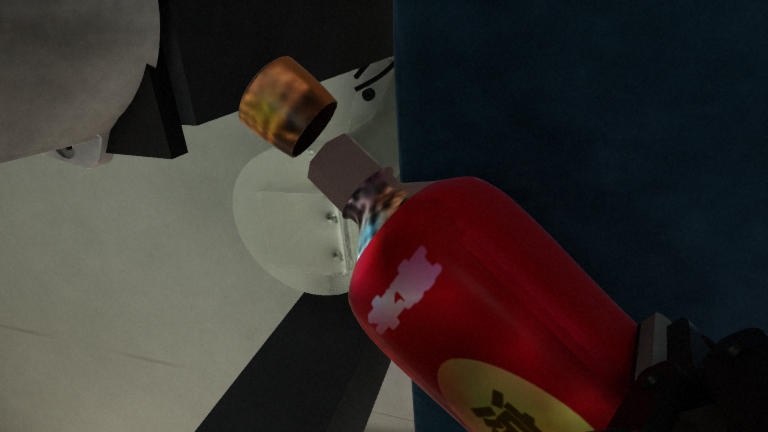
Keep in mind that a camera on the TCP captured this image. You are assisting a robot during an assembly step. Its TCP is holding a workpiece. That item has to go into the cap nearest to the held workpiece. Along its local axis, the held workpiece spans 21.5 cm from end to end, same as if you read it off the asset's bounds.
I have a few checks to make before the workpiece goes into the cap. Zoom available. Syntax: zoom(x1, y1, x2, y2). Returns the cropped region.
zoom(240, 20, 530, 310)
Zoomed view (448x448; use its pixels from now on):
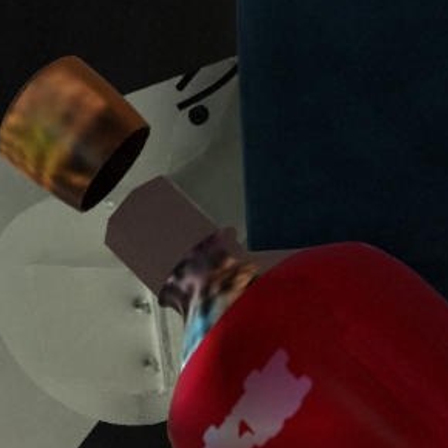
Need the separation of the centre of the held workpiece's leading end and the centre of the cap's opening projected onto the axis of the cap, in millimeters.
10
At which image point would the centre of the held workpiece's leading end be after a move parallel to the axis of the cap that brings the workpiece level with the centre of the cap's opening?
(109, 188)
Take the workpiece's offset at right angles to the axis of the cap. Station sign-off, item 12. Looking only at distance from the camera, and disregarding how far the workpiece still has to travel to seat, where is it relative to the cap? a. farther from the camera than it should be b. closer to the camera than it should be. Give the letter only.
a
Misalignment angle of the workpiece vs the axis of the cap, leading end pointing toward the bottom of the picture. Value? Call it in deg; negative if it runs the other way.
-4
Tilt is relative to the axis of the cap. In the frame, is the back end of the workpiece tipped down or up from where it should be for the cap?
down
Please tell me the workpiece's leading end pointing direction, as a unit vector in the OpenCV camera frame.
[-0.69, -0.68, 0.24]
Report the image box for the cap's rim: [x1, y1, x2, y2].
[80, 126, 148, 210]
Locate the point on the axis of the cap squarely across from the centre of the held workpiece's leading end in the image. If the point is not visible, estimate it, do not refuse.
(147, 195)
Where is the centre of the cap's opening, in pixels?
(115, 169)
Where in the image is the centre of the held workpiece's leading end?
(139, 212)
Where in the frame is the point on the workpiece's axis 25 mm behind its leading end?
(204, 276)
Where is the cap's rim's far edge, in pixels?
(123, 176)
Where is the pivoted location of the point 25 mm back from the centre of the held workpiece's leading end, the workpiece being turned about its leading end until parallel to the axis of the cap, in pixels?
(213, 272)
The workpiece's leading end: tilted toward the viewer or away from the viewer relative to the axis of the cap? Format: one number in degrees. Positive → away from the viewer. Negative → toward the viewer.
17
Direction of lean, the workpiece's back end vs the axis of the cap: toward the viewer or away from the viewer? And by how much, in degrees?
17 degrees toward
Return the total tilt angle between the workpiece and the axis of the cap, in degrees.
17
